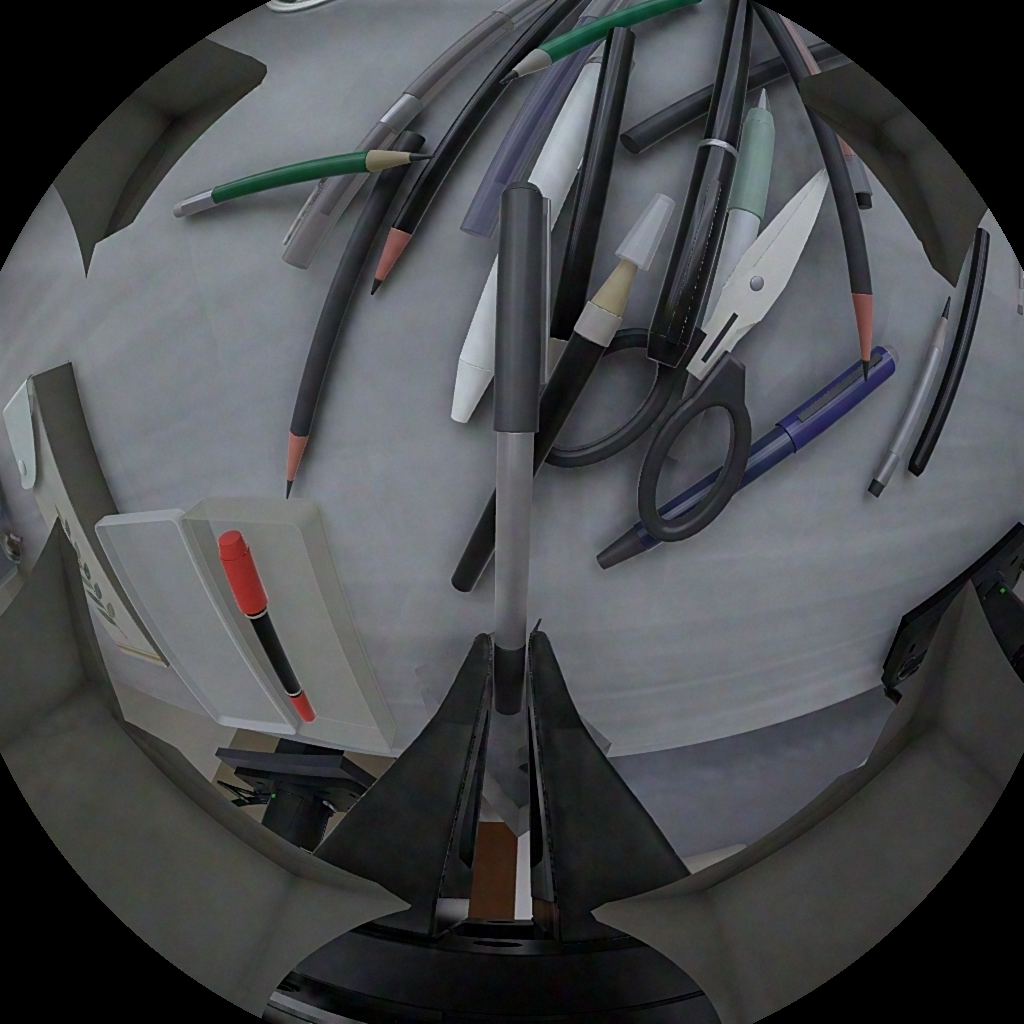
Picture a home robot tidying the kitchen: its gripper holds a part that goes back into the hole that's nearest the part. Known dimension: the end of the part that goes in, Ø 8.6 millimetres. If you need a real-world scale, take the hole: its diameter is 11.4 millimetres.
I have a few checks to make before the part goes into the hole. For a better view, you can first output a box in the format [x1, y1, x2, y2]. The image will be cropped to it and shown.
[400, 610, 600, 810]
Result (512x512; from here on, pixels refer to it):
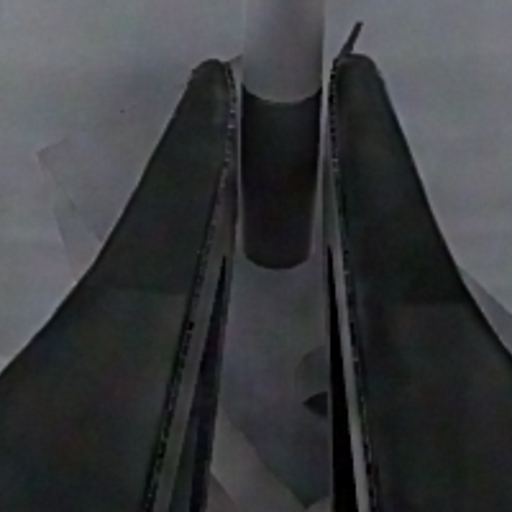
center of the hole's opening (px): [338, 380]
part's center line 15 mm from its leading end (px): [280, 146]
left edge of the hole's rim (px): [293, 379]
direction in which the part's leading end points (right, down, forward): [-0.02, 0.97, 0.25]
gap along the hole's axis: 20.7 mm
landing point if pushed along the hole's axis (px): [278, 326]
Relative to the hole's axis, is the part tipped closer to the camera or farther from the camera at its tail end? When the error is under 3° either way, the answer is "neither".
farther
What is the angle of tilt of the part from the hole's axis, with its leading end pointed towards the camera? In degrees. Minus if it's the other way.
15
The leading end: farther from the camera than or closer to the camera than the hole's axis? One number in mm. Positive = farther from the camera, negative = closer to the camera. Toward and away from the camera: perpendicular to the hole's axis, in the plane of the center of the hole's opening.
7.9
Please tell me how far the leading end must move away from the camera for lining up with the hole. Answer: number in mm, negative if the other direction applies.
-7.9
